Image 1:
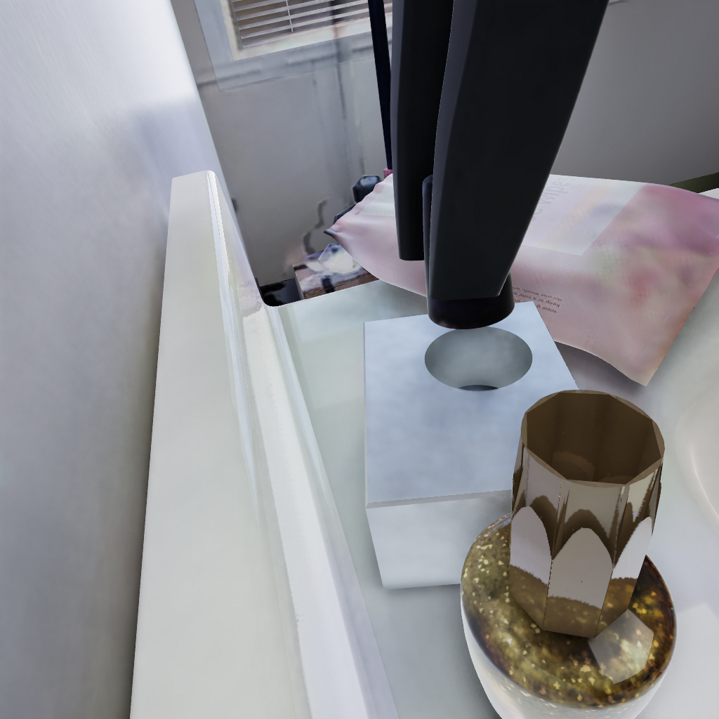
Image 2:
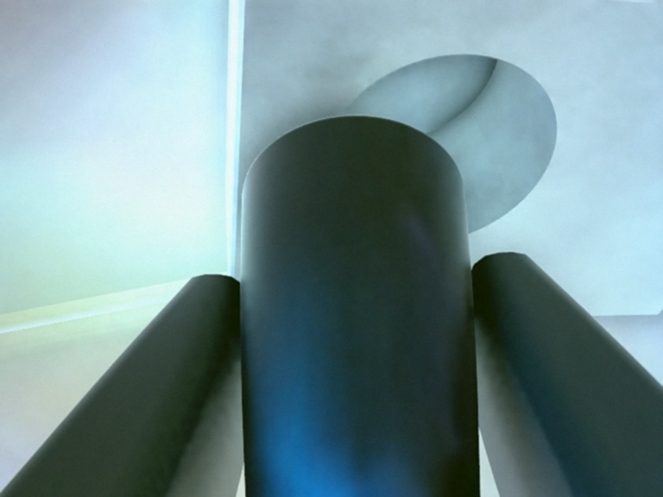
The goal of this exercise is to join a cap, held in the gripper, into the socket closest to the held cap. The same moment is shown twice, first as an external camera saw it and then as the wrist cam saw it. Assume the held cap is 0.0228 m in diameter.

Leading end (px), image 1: [470, 309]
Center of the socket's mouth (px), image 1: [477, 356]
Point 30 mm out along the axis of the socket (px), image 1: [476, 250]
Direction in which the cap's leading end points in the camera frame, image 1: [0.20, 0.84, 0.50]
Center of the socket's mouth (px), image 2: [438, 160]
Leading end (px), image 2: [352, 200]
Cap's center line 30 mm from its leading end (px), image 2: [361, 480]
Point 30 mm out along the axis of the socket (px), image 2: [519, 384]
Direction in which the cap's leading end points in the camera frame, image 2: [0.00, -0.75, 0.66]
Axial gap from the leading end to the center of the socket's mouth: 7 mm
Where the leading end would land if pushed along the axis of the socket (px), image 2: [343, 156]
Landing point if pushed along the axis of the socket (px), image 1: [471, 331]
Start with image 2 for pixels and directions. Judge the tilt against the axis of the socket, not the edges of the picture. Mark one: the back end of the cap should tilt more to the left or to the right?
right
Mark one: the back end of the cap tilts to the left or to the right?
left
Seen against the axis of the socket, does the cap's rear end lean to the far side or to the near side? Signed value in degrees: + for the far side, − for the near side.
0
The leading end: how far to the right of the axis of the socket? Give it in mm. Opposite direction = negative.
-10
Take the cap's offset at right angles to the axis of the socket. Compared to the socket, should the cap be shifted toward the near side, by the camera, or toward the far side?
Toward the far side, 5 mm.
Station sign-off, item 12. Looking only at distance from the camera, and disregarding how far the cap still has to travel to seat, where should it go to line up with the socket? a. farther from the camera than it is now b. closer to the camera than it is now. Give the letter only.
a
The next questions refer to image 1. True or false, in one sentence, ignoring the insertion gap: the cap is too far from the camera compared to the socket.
True, it is too far from the camera.
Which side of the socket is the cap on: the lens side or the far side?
the far side
